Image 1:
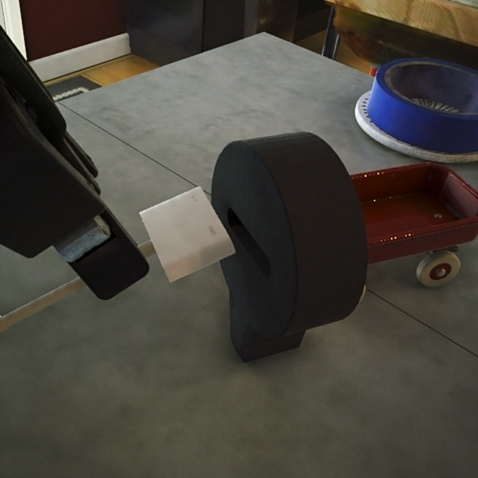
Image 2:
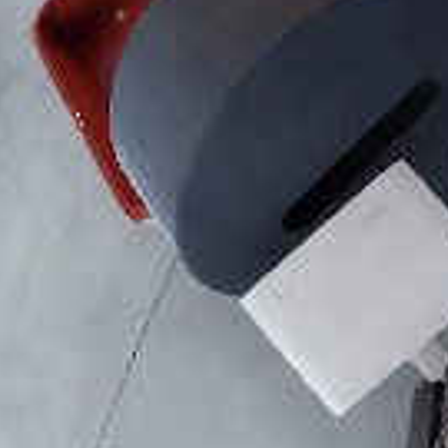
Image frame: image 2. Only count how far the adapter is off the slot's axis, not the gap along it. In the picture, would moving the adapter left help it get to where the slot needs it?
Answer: No

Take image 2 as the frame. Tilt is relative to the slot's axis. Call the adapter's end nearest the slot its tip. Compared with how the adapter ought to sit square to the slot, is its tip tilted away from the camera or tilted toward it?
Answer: Toward it

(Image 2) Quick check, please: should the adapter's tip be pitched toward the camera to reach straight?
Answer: No

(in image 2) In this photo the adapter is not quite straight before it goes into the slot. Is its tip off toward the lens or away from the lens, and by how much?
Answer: Toward the lens, 19°
